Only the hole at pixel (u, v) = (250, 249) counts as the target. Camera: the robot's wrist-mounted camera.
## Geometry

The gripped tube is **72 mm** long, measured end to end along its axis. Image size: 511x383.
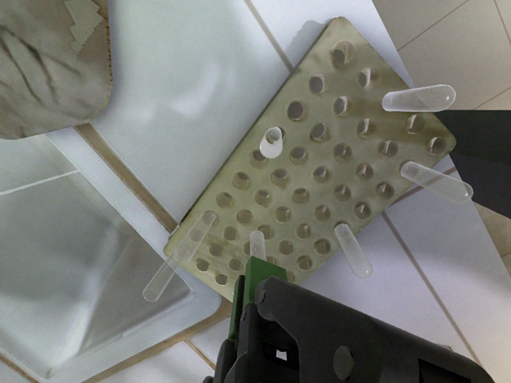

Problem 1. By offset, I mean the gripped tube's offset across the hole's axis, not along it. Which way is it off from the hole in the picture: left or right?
Right
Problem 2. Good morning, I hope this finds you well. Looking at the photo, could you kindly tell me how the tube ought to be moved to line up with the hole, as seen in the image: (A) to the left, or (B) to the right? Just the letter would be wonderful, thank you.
A
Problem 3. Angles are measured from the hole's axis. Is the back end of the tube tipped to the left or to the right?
right
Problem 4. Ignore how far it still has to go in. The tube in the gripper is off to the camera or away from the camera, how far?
To the camera, 15 mm.
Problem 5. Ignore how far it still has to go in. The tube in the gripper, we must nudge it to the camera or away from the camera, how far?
Away from the camera, 15 mm.
